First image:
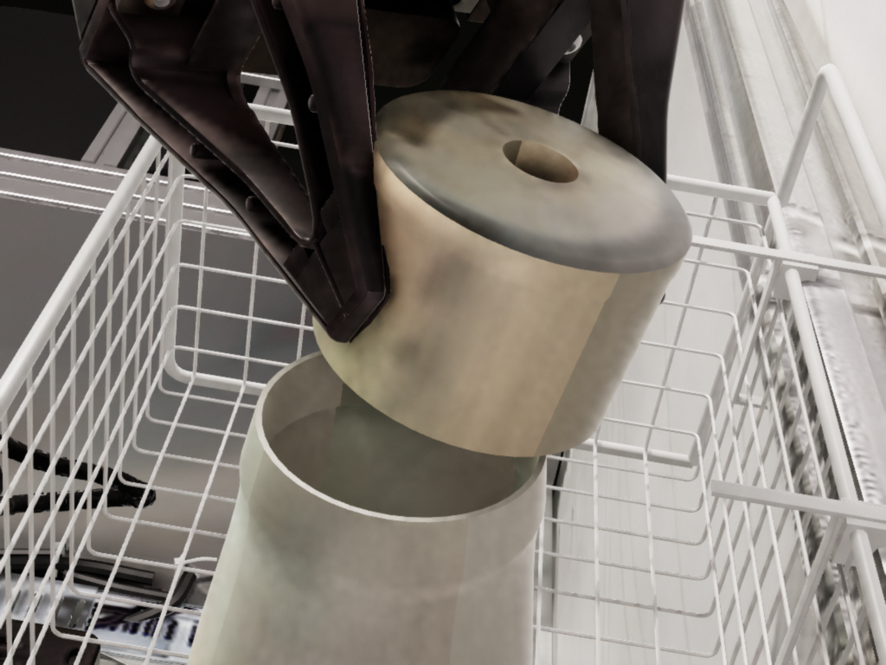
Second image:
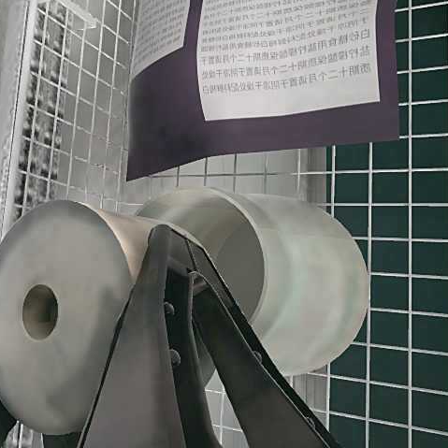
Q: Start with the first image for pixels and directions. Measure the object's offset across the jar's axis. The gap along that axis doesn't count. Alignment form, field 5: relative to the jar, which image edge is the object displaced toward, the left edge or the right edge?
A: Right edge
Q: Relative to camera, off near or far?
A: Far
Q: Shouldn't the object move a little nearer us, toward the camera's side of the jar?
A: Yes
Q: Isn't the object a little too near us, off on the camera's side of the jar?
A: No
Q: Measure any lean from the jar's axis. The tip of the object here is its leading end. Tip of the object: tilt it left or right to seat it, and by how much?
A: Right by 9.2°
